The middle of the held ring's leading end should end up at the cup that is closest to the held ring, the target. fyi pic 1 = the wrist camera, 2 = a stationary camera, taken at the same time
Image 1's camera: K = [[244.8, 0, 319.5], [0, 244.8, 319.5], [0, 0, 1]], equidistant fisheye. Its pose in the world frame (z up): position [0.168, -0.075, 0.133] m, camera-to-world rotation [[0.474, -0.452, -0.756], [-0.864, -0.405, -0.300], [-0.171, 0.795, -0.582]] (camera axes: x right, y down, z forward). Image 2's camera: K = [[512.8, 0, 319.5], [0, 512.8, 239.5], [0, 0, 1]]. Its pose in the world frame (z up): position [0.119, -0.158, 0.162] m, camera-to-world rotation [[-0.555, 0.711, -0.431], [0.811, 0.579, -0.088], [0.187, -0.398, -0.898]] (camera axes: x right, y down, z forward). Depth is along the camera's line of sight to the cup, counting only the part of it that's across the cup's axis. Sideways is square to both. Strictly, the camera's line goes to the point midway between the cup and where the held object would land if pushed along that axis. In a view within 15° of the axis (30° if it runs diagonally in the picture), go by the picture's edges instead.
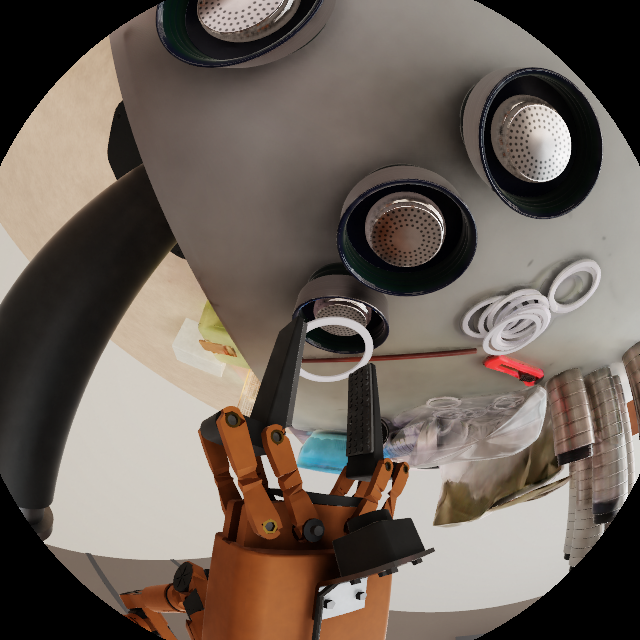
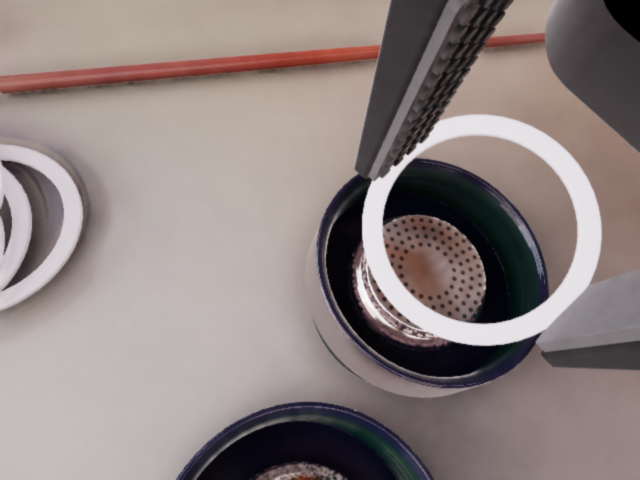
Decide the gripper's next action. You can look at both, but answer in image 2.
Swing the held ring's rear end 23° farther from the camera, pivoting on its leading end. Move the held ring 5.9 mm closer to the camera. Then push it straight in.
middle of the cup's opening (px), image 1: [339, 329]
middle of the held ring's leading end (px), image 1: [329, 352]
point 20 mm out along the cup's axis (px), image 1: [335, 355]
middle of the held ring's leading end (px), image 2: [477, 227]
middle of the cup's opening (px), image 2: [436, 262]
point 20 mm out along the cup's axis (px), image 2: [469, 232]
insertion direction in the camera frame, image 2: [-0.19, 0.40, 0.90]
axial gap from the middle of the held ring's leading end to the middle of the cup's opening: 16.1 mm
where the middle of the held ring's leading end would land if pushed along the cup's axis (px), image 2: [451, 251]
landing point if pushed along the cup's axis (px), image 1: [333, 332]
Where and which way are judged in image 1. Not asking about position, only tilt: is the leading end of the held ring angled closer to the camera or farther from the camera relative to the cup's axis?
farther
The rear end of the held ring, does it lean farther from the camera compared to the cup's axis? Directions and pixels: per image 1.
no
